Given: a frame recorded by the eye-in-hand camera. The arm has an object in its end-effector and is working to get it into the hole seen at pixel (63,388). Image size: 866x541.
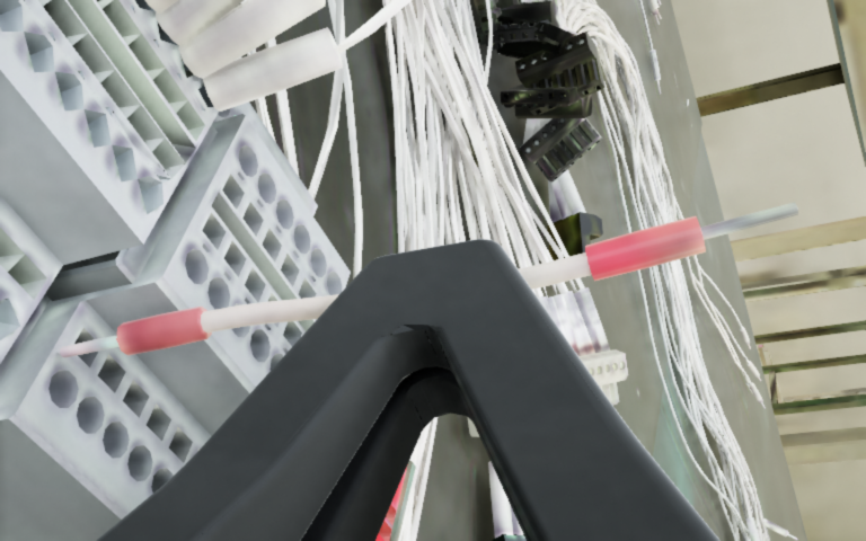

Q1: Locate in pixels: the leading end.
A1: (62, 352)
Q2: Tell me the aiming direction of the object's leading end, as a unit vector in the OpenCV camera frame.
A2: [-0.96, 0.19, 0.21]
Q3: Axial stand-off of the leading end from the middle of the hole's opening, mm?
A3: 1.0 mm
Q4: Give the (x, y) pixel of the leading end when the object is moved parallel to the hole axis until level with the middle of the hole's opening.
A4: (56, 353)
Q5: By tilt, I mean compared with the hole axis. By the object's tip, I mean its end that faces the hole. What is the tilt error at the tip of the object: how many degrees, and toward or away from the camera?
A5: 11° toward the camera
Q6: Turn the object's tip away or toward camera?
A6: away
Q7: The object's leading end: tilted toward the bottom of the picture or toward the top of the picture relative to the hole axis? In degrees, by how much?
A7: 0 degrees
